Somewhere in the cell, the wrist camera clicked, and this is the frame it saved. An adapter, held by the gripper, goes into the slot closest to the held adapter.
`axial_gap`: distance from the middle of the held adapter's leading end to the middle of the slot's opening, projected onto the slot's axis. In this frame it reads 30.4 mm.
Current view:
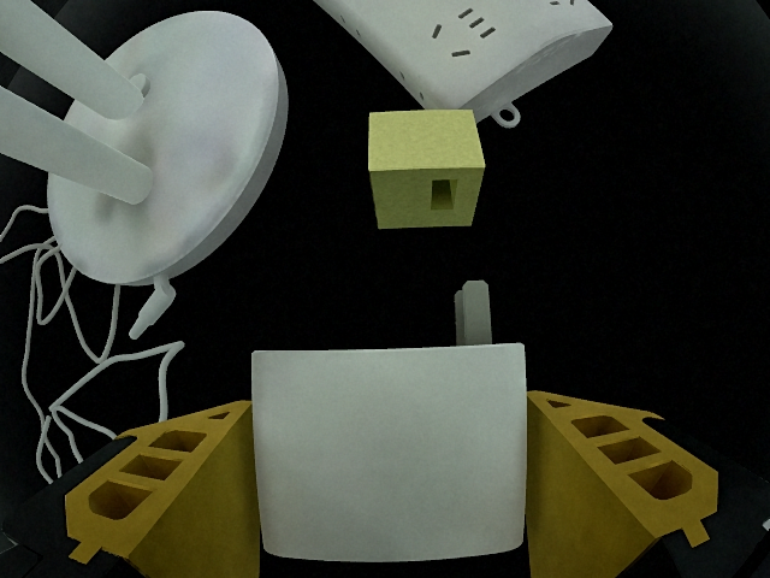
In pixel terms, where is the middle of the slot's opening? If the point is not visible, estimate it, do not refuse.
(443, 195)
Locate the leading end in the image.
(469, 286)
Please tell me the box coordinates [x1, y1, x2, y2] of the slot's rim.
[430, 179, 457, 210]
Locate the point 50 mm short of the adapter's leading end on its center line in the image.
(475, 474)
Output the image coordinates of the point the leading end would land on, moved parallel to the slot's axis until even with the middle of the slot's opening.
(457, 193)
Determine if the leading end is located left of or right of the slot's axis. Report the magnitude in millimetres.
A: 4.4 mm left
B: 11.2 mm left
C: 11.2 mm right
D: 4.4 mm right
D
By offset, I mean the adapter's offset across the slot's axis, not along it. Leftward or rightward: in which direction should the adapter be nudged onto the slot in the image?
Leftward
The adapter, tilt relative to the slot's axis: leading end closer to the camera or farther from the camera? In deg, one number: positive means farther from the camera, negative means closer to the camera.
-12
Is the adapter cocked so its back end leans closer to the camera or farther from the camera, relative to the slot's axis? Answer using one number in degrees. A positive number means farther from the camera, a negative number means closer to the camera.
12
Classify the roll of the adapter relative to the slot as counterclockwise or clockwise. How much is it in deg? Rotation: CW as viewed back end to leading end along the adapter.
Clockwise, 3°
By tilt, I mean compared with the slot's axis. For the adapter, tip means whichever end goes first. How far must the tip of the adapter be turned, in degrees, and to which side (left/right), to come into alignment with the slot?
2 degrees, left
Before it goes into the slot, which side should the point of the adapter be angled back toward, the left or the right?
It should be angled back toward the left.
